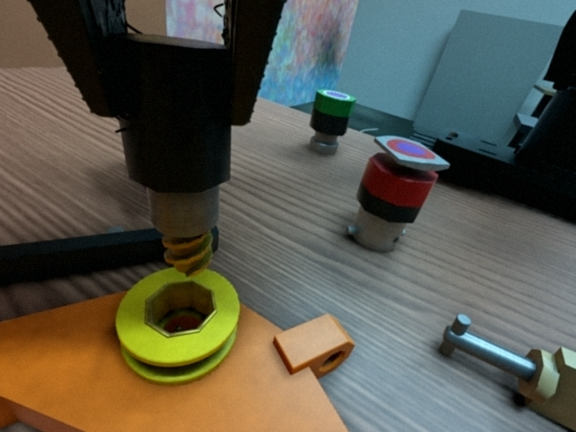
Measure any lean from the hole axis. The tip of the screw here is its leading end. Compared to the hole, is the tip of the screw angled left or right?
Right.
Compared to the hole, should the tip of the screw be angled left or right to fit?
Left.
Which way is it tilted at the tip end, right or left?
right
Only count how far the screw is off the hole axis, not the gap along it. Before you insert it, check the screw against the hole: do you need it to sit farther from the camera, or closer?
Closer
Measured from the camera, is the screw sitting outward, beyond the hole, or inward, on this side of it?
Outward
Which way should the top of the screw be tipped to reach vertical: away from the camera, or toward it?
toward
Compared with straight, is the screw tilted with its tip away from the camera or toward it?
It's tilted with its tip toward the camera.
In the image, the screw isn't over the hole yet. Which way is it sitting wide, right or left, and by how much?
Right, 2 mm
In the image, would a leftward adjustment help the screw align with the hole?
Yes
